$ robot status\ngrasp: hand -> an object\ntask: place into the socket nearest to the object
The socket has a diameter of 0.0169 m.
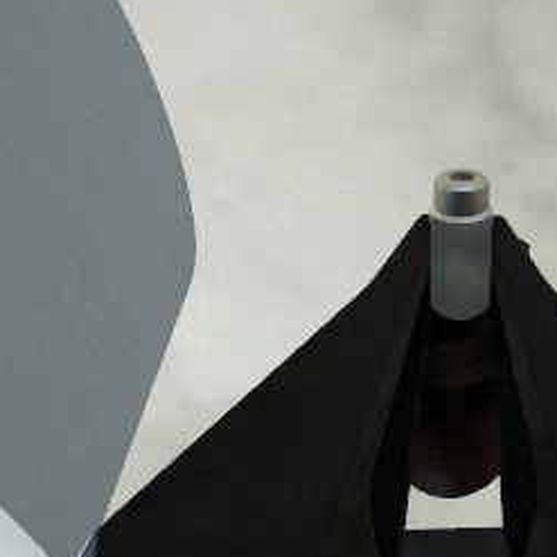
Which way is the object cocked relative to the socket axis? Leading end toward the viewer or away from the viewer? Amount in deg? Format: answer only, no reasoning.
12.8° toward
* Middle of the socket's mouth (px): (453, 311)
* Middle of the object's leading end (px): (460, 305)
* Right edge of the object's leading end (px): (488, 305)
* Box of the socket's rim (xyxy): [419, 284, 486, 341]
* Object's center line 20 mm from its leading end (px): (460, 232)
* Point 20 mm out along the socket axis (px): (453, 250)
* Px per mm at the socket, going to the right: 4.0
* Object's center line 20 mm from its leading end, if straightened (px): (461, 243)
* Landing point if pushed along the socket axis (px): (460, 312)
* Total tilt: 12.8°
